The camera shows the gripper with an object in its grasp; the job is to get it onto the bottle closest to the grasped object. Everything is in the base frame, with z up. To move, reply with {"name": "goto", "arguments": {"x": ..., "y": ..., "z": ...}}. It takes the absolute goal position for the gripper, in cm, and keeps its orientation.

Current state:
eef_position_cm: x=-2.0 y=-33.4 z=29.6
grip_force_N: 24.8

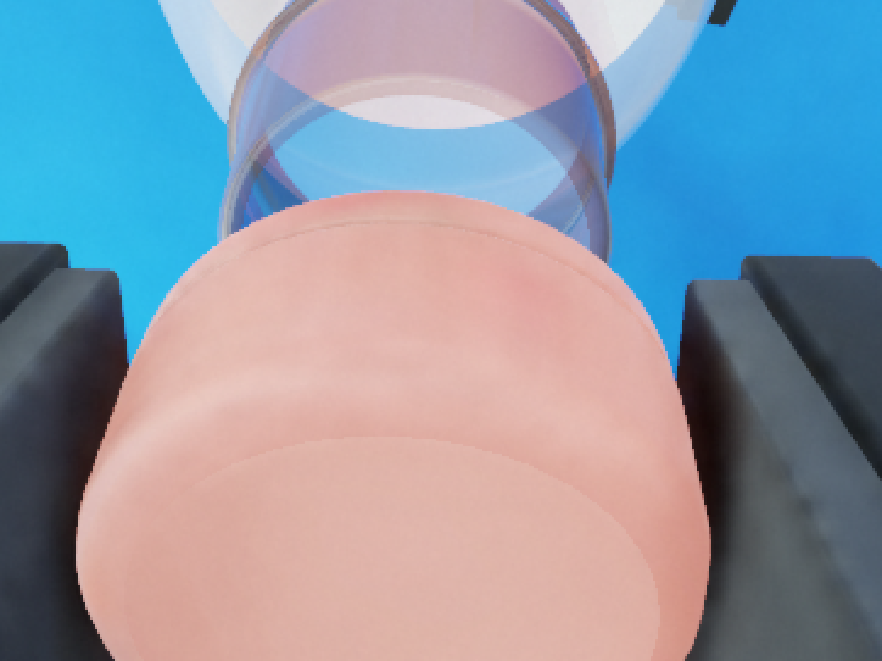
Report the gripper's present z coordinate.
29.6 cm

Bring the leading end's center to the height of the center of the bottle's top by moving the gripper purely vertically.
{"name": "goto", "arguments": {"x": -2.0, "y": -33.4, "z": 28.3}}

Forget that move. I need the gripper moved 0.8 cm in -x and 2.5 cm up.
{"name": "goto", "arguments": {"x": -2.8, "y": -33.4, "z": 32.1}}
